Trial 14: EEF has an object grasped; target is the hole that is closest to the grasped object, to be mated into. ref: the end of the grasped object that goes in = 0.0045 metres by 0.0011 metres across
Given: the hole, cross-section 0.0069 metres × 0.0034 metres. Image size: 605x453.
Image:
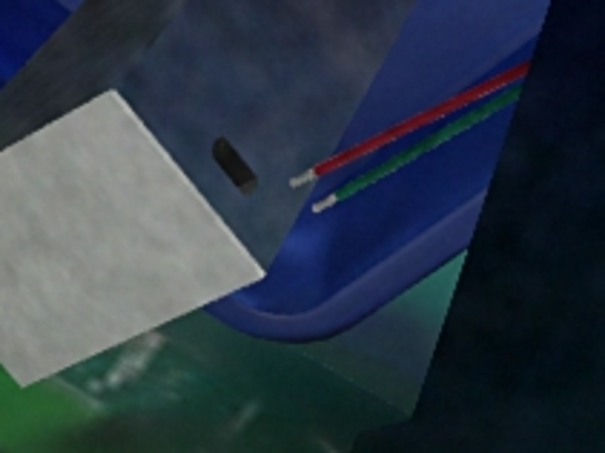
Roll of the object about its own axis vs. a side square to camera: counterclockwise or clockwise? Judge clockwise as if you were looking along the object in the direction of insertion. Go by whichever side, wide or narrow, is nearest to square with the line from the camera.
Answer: counterclockwise
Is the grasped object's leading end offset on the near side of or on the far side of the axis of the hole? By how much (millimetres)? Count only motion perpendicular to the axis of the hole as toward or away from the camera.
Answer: near side, 1.9 mm
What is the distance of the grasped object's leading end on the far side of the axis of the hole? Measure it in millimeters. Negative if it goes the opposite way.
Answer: -1.9
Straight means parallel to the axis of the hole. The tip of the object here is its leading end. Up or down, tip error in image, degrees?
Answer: Down 2°
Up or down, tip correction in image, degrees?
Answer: Up 2°
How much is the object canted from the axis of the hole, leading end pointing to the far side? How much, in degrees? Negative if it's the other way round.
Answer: -3
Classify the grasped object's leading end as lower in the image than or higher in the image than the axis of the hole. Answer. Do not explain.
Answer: lower
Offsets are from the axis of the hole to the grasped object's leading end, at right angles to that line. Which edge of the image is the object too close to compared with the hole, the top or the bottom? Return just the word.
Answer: bottom
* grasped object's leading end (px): [302, 196]
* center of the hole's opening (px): [234, 166]
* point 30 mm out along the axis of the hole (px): [455, 54]
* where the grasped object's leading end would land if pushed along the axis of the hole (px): [246, 223]
